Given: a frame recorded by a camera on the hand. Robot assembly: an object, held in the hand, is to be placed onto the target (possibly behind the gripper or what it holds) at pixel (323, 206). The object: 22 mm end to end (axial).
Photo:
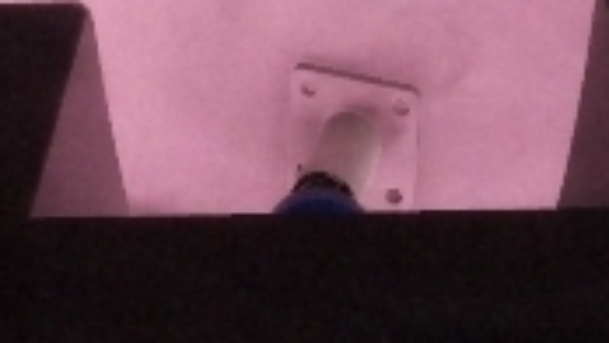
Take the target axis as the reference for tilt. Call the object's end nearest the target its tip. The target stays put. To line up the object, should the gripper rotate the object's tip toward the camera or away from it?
Rotate the tip 15° toward the camera.
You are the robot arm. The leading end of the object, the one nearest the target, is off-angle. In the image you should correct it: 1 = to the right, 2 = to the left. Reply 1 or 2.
1
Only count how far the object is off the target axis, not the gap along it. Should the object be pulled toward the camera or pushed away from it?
pulled
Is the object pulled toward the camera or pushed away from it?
pushed
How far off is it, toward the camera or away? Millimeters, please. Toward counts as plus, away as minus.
-3.6 mm
